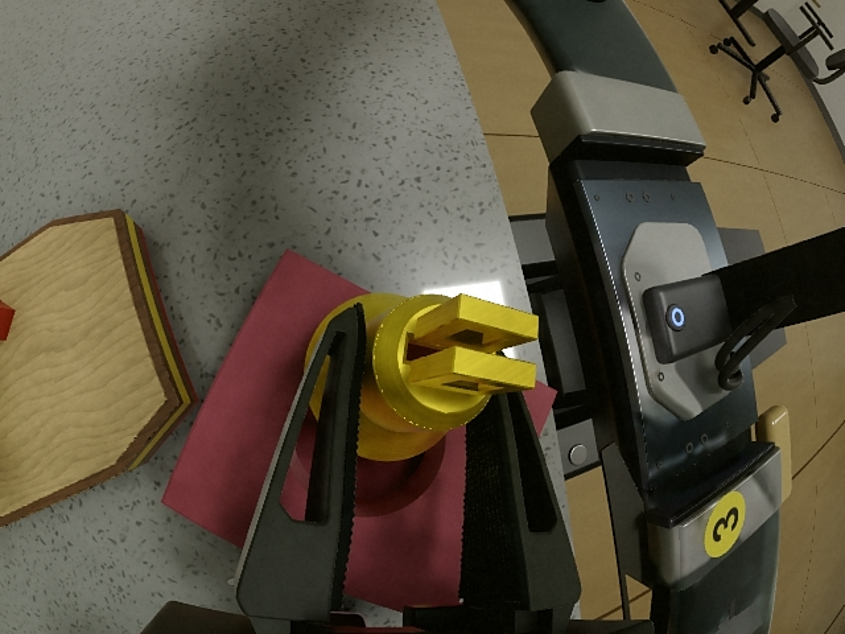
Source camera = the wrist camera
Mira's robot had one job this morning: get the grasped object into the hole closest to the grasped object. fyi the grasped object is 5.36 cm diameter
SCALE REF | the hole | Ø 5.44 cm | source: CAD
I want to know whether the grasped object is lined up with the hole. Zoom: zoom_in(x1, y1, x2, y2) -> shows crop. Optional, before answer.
zoom_in(210, 220, 620, 630)
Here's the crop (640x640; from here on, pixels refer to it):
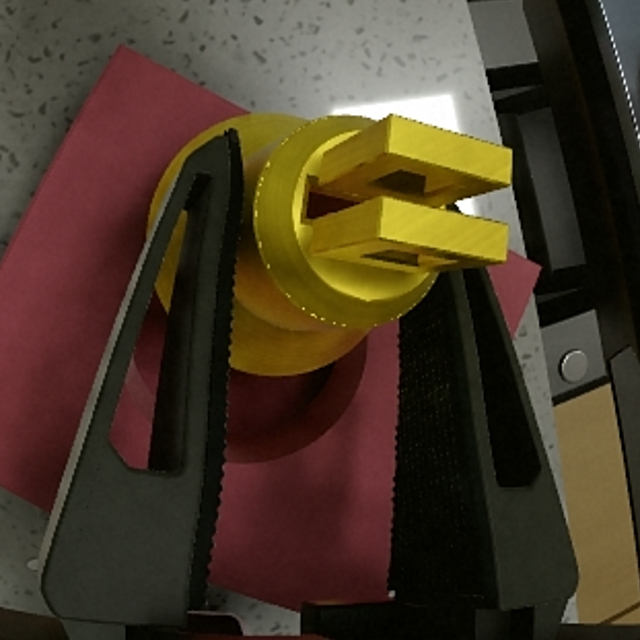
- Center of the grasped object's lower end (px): (279, 242)
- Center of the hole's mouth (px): (244, 343)
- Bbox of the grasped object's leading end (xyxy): [146, 113, 395, 374]
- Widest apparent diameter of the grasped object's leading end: 264 px
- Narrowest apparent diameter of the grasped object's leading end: 247 px
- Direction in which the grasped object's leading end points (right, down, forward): [-0.40, 0.23, 0.89]
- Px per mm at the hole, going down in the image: 4.6

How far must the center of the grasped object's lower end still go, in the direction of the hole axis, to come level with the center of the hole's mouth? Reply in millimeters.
Can't tell exactly from nearly end-on: about 3 to 17 mm. A look from the side would help.
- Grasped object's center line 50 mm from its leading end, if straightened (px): (336, 230)
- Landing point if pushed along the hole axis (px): (273, 243)

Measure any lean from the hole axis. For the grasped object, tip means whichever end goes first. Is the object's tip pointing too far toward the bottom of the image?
Yes

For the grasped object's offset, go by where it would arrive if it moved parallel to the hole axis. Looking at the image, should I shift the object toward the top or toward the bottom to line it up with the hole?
Shift it toward the bottom of the image.

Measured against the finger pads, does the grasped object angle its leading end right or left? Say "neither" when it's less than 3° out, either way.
neither
